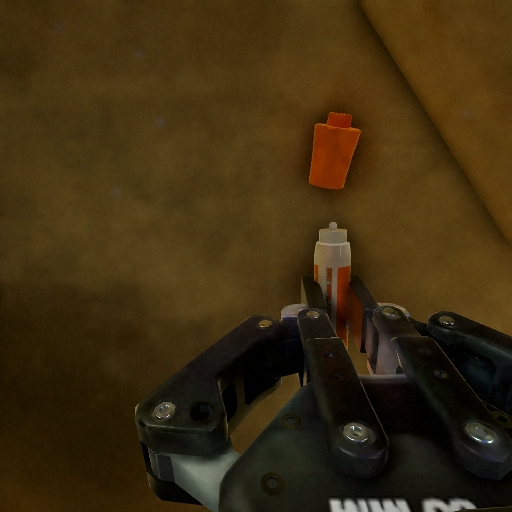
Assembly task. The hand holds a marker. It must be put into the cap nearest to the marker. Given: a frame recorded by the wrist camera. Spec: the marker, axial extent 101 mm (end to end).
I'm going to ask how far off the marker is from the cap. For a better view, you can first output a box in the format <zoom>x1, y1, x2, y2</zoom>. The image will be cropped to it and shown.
<zoom>260, 130, 420, 290</zoom>
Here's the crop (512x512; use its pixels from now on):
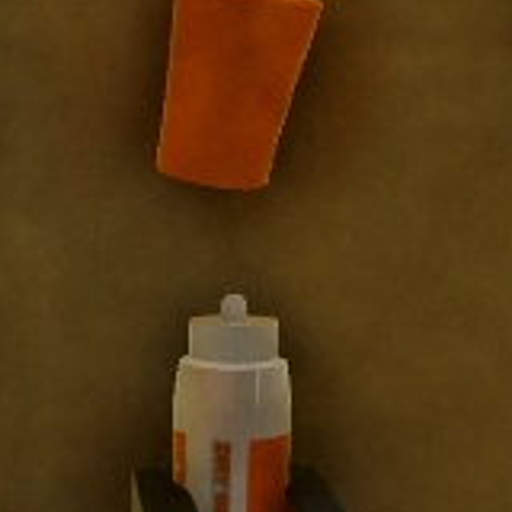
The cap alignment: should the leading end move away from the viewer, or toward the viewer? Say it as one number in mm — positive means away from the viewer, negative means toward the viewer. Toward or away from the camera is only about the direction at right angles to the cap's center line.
-2.0
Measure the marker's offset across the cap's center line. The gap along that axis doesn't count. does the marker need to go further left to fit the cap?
yes
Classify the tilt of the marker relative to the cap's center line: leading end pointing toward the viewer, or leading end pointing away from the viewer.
Away
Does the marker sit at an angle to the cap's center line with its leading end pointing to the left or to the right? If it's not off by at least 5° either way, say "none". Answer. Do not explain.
Left
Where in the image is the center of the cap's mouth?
(210, 173)
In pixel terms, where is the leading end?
(234, 293)
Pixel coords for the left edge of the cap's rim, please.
(160, 164)
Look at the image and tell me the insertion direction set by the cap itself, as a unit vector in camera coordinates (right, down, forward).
[0.11, -0.89, -0.45]
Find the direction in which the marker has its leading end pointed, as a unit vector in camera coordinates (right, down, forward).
[-0.03, -0.98, -0.22]
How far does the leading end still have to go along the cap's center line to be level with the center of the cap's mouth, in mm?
17.2 mm
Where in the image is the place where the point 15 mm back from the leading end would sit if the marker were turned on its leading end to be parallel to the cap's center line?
(212, 385)
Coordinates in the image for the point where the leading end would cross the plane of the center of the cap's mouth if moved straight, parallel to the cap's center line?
(261, 178)
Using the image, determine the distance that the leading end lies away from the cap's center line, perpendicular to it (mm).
7.2
